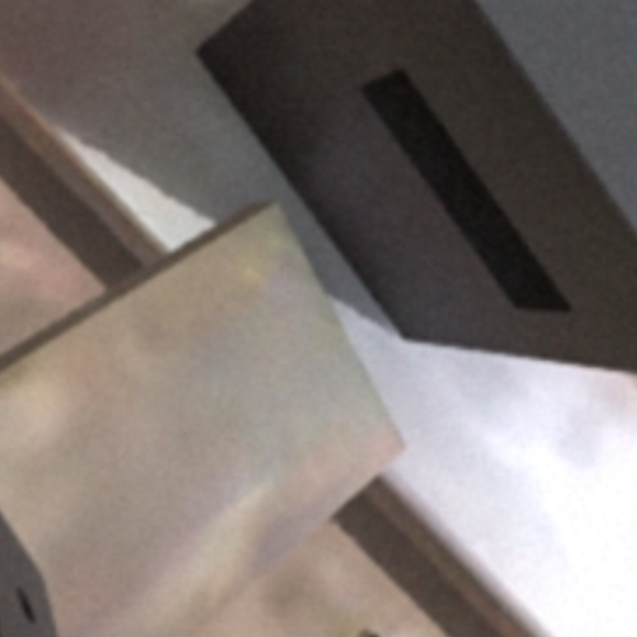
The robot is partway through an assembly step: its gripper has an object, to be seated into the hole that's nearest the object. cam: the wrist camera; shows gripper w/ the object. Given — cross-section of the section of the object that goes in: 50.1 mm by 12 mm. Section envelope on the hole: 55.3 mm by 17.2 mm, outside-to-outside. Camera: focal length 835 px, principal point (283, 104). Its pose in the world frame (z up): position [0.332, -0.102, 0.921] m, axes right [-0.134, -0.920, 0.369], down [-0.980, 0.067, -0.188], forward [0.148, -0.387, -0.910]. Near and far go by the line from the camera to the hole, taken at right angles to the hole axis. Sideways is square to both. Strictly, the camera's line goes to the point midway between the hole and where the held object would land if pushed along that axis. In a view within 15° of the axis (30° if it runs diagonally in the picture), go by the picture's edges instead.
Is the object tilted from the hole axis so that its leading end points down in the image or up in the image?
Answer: Down
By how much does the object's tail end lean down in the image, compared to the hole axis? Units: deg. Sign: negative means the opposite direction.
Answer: -6.0
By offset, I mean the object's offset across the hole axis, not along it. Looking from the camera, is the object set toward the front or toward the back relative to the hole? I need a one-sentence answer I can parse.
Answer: It is set toward the back.
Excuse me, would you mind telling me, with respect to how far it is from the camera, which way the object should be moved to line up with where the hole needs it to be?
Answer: Nearer the camera
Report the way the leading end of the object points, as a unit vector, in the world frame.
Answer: [0.39, -0.92, -0.06]
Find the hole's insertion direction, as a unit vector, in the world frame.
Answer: [0.51, -0.86, 0.00]
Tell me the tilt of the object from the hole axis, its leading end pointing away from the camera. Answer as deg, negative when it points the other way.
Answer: 5.8
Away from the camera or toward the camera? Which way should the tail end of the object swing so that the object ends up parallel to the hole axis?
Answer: Away
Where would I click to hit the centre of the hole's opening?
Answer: (462, 195)
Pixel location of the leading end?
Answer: (326, 323)
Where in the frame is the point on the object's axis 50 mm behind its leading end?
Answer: (82, 507)
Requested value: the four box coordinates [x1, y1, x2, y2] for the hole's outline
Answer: [358, 67, 574, 312]
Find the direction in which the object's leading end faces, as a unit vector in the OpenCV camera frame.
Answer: [0.77, -0.43, 0.47]
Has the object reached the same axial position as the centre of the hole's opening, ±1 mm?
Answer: No
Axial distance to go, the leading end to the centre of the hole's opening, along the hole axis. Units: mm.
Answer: 35 mm
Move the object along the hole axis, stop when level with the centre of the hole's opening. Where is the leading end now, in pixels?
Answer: (450, 206)
